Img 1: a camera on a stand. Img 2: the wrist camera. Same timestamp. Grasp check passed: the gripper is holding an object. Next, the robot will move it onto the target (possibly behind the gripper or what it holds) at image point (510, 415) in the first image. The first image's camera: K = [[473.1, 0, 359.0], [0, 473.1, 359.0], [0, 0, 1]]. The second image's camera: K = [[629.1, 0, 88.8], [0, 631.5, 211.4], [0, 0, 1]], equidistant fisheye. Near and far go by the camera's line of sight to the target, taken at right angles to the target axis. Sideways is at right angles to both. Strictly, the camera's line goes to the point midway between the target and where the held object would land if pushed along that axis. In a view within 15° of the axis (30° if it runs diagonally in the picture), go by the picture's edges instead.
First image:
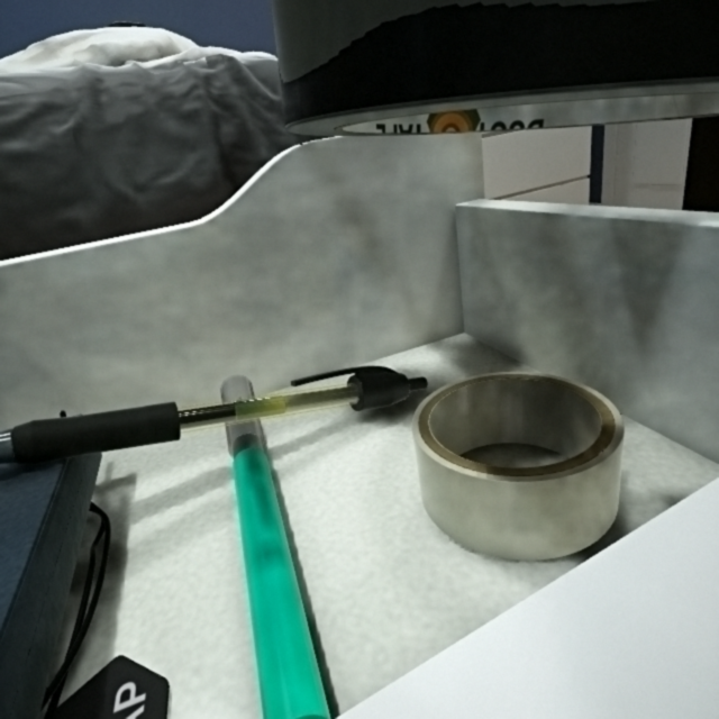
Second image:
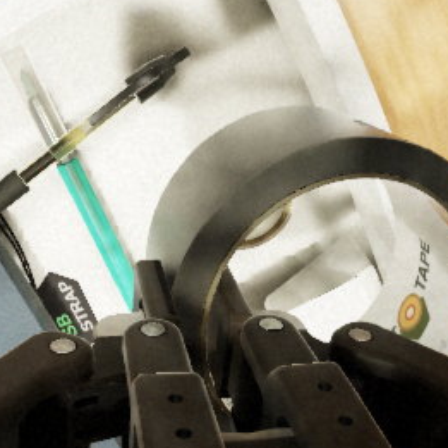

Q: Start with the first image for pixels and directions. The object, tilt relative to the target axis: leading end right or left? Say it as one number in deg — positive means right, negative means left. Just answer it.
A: -5.8
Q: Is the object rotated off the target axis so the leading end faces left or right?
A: left
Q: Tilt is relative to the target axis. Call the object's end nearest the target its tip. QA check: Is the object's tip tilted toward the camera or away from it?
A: The tip is tilted 2.5° toward the camera.
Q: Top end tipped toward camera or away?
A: away
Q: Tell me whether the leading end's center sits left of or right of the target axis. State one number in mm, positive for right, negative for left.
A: 7.9
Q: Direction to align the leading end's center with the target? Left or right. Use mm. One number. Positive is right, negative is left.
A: -7.9
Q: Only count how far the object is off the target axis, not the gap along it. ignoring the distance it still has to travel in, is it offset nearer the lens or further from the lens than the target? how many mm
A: further from the lens, 3.5 mm
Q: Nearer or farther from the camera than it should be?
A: farther
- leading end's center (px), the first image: (544, 124)
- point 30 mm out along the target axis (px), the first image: (505, 297)
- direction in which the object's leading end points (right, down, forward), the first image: [0.05, 0.91, 0.41]
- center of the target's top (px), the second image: (240, 197)
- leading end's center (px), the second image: (292, 252)
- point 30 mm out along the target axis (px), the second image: (251, 222)
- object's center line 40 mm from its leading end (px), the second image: (336, 307)
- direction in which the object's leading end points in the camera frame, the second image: [-0.02, -0.31, 0.95]
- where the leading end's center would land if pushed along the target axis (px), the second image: (260, 192)
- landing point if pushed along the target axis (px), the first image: (544, 408)
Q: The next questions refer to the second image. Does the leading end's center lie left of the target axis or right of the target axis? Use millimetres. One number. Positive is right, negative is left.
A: 8.4
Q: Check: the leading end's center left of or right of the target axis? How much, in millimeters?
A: right, 8.4 mm
